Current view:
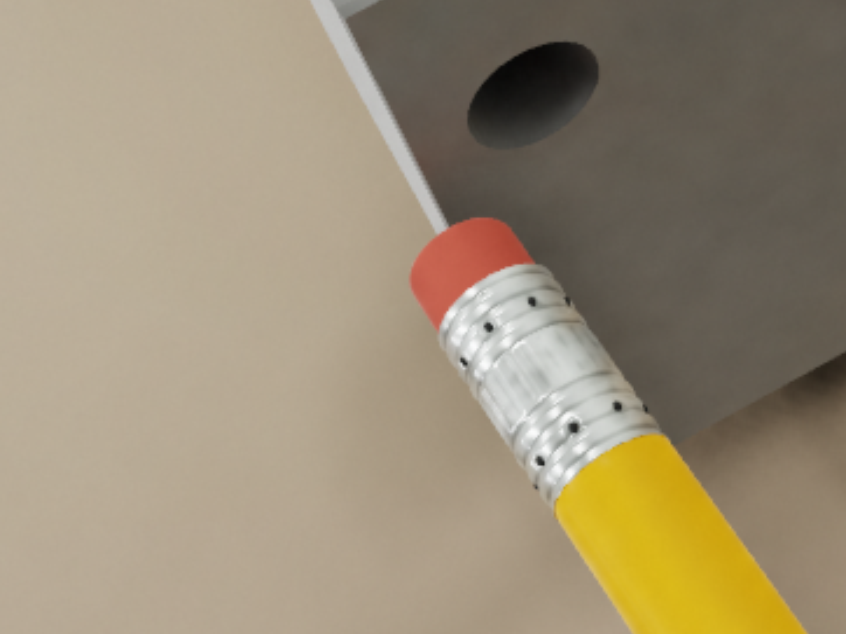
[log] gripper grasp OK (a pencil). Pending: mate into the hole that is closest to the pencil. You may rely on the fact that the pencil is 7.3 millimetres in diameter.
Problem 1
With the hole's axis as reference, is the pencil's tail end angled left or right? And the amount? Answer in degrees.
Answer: right, 5°
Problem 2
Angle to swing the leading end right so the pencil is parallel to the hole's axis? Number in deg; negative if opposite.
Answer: 5
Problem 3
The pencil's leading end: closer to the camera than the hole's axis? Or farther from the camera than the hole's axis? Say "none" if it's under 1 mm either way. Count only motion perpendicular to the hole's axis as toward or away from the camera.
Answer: none
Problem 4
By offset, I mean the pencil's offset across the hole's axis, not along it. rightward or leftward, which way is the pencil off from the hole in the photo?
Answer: leftward
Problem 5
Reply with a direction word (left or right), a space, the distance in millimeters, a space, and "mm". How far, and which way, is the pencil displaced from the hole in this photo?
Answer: left 8.3 mm
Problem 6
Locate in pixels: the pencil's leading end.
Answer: (456, 253)
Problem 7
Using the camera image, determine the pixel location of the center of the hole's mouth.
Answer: (533, 97)
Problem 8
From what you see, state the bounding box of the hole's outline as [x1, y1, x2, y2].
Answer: [467, 41, 599, 149]
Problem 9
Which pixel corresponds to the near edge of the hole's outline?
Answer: (513, 56)
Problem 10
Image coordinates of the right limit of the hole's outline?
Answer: (597, 59)
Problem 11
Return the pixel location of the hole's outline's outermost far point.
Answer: (552, 134)
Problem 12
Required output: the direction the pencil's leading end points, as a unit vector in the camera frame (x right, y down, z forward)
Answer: [-0.51, -0.74, 0.43]
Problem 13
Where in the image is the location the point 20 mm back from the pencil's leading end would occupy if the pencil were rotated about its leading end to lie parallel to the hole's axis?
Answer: (618, 545)
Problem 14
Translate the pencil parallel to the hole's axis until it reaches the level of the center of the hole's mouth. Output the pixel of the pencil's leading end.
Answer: (411, 173)
